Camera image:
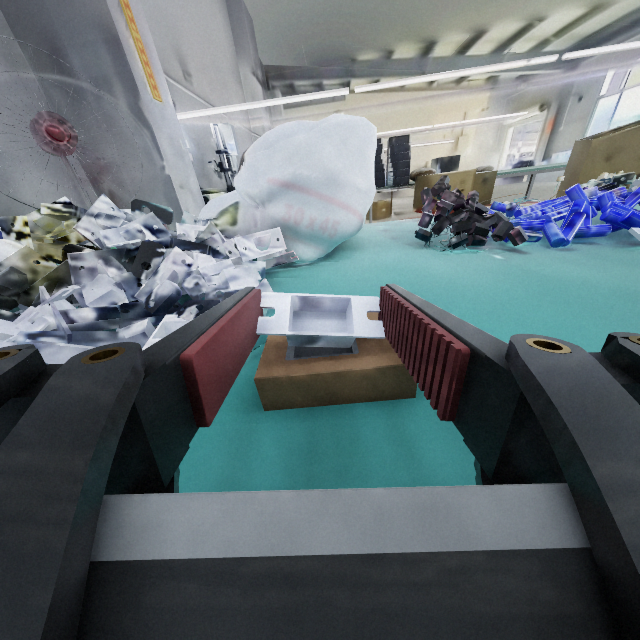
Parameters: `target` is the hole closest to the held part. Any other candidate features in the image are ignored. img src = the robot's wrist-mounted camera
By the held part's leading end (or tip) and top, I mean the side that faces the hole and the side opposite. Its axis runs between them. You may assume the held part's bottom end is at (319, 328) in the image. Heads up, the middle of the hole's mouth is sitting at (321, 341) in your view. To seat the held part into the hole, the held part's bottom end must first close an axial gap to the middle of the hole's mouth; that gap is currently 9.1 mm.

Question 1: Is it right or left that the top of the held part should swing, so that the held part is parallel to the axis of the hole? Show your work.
Leading end at (319, 328)
10 mm back along its center line: (320, 318)
If it were straight, that would be at (317, 312)
The difference has a component of 2.5 px right
At about 1.93 px/mm, that's 2.5 / 1.93 = 1.3 mm
Its top leans asin(1.3 / 10) = 7° that way, so its leading end points left
Answer: left

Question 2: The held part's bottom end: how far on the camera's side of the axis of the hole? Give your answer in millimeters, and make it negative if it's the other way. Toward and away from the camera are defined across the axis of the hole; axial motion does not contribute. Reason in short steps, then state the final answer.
Leading end at (319, 328), hole at (321, 341)
Gap along the axis ≈ 9.1 mm
Pushed straight in, it lands at (321, 342)
Its miss has a component of 0.6 px towards the camera
Scale that way ≈ 1.02 px/mm
Offset = 0.6 / 1.02 = 0.6 mm
Answer: +0.6

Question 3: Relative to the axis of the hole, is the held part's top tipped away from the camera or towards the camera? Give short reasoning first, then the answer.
If it were straight, the held part would be seen about 58° from end-on
It's seen about 31° from end-on
Its top leans 58 - 31 = 27° towards the camera, so its leading end points away from the camera
Answer: towards

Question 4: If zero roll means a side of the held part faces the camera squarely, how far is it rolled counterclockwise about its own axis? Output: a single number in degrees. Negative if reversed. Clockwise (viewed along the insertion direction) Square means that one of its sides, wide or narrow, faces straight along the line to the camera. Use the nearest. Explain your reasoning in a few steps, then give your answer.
Across its leading end, its midline runs from (289, 327) to (349, 329)
Square to the camera, that would run from (289, 325) to (349, 332)
So it's rolled about 6° counterclockwise
Answer: +6

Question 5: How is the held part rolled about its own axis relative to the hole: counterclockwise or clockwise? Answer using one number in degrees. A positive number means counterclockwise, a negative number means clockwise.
-1

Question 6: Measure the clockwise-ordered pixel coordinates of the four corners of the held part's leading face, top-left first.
(290, 310), (347, 312), (350, 348), (287, 346)

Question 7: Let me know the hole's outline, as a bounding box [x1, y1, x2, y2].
[288, 326, 355, 358]

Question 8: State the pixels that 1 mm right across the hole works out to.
1.8

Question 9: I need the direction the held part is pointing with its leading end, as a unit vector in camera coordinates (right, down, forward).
[-0.07, 0.55, 0.84]

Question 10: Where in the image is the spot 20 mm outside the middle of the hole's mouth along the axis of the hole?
(317, 310)

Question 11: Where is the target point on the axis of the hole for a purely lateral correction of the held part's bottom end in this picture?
(319, 328)
